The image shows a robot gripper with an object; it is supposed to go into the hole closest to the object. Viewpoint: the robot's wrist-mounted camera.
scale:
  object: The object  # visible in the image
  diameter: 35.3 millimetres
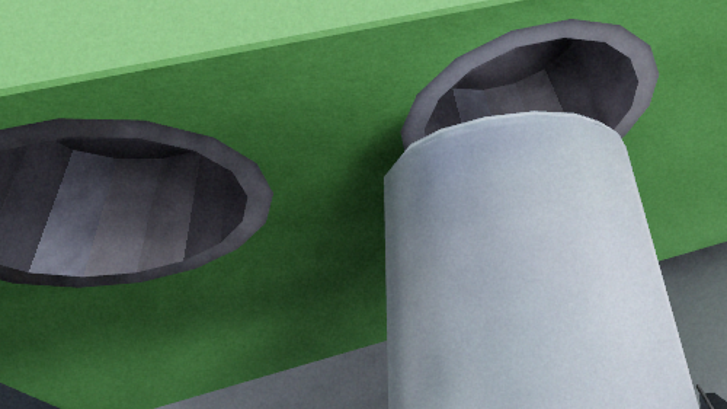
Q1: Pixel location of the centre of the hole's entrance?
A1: (534,117)
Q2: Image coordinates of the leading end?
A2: (504,153)
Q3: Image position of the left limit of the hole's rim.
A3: (429,156)
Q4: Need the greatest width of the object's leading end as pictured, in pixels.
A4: 228
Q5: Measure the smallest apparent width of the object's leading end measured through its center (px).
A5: 73
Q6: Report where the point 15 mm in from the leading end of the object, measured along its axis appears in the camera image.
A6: (520,261)
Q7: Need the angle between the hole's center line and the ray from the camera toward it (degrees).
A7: 57
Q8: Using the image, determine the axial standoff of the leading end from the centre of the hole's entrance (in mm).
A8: 6.3
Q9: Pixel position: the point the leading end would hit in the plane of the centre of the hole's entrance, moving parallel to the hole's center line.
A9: (493,120)
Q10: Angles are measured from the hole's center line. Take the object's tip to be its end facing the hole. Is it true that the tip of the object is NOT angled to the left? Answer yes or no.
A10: yes
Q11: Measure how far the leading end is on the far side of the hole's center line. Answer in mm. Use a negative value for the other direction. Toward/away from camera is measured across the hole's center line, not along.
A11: -3.5
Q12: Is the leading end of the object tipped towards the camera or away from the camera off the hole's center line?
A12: towards
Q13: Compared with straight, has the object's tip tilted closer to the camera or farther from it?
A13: Closer to the camera.
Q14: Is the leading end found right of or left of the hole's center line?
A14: left
